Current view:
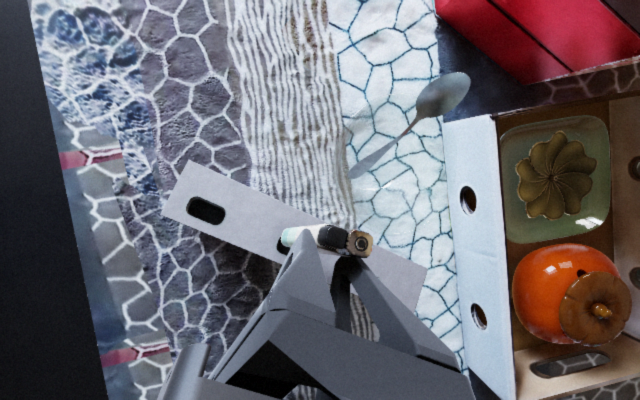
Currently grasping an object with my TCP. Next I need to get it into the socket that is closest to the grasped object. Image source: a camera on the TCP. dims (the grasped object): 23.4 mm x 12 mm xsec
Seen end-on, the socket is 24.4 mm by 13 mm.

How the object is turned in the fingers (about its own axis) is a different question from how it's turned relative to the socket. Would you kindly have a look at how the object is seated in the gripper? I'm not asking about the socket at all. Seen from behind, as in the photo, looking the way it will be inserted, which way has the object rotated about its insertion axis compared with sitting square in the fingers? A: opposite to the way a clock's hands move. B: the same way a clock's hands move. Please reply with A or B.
A

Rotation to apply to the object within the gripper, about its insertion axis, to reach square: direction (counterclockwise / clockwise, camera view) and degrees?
clockwise, 7°

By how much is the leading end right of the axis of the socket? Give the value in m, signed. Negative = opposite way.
+0.0003

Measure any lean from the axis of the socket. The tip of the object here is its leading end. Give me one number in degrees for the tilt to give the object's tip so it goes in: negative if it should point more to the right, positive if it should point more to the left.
-4°

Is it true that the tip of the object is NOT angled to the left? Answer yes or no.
no

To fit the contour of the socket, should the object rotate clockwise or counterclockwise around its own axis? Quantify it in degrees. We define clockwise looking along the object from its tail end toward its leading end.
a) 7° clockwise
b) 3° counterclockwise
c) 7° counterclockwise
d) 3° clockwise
a

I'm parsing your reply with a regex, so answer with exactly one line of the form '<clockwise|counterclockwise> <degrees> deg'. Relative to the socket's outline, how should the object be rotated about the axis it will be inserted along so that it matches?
clockwise 7 deg

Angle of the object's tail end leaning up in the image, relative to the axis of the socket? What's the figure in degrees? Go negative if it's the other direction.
0

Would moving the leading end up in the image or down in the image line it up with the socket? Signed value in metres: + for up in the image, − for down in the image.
-0.0056

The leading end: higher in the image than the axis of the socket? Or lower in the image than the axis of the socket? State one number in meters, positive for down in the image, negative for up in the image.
-0.0056

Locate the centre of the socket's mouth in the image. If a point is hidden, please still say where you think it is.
(294, 248)

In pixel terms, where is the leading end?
(298, 240)

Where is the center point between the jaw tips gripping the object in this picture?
(323, 246)

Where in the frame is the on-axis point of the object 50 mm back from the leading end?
(325, 240)

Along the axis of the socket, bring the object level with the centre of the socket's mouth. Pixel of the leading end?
(294, 240)

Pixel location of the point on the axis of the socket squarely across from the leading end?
(297, 248)

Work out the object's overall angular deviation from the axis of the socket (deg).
4°

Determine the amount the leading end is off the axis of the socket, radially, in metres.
0.0056 m
